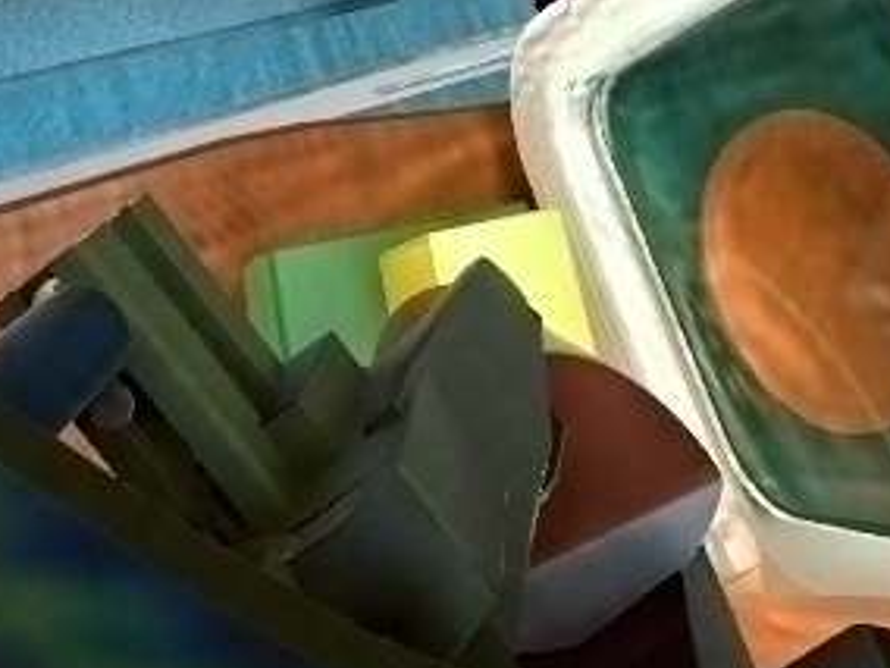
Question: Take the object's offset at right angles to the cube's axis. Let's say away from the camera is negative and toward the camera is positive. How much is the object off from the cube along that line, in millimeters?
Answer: +16.2 mm
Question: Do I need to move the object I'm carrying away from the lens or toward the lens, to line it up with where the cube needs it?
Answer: I need to move it away from the lens.
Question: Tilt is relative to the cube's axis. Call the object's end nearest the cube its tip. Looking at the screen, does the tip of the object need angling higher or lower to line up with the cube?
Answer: Lower
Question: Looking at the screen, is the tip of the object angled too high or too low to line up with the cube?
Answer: Too high
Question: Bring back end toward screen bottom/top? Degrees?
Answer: Toward screen top, 10.4°
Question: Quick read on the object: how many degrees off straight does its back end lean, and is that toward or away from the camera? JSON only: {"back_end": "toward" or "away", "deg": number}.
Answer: {"back_end": "toward", "deg": 13.7}
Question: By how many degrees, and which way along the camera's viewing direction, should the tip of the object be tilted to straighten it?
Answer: 13.7° toward the camera
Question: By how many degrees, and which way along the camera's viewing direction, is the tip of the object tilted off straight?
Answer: 13.7° away from the camera
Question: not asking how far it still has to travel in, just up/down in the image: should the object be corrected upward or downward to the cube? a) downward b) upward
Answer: b
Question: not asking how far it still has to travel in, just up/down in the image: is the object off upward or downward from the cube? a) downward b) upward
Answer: a
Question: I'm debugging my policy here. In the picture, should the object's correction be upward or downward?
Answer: Upward
